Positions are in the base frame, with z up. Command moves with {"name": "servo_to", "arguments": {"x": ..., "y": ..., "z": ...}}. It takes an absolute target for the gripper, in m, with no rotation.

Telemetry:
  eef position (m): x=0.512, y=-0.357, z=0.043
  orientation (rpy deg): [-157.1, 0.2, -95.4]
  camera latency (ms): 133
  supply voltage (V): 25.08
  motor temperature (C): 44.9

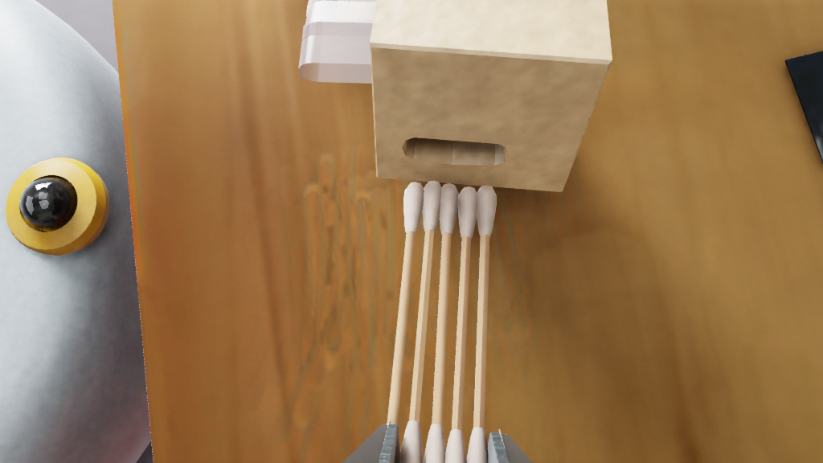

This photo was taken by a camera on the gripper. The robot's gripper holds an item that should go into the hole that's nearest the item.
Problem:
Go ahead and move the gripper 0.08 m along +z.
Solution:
{"name": "servo_to", "arguments": {"x": 0.512, "y": -0.357, "z": 0.123}}

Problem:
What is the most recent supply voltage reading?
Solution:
25.08 V
